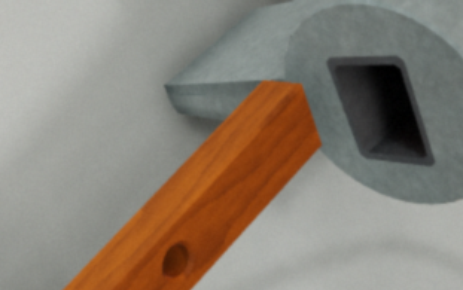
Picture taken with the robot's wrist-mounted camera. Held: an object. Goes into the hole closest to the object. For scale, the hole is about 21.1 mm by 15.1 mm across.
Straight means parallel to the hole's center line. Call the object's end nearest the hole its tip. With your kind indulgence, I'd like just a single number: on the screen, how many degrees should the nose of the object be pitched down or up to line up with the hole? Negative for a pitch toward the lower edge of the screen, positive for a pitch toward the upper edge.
-4°
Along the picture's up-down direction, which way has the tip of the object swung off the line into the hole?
Upward
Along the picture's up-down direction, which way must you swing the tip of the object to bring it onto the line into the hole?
Downward
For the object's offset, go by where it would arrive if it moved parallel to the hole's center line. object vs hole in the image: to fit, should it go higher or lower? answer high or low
low
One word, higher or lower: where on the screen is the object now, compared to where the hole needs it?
higher
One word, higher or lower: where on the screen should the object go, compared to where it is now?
lower
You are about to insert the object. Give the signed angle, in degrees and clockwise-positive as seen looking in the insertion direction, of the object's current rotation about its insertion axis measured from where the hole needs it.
+7°
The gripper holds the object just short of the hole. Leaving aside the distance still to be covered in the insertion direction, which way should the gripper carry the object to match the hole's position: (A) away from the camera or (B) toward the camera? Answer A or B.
B
